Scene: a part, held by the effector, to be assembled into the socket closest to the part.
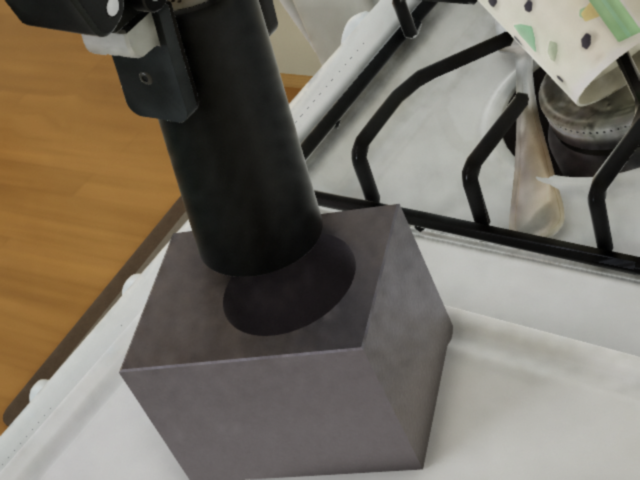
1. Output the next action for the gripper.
Tilt the part's back end 9 degrees left, pivoting on its leading end. Shift the part 22.2 mm to the near side. Then guide it straight in.
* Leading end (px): (260, 236)
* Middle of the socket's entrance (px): (288, 282)
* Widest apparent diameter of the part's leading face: 128 px
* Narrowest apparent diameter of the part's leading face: 74 px
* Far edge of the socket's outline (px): (268, 244)
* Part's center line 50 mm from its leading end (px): (222, 107)
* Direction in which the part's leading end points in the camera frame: [0.21, 0.78, 0.59]
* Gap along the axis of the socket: 4.2 mm
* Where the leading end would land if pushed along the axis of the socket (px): (265, 246)
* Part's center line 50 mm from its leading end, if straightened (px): (199, 119)
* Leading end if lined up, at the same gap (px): (283, 273)
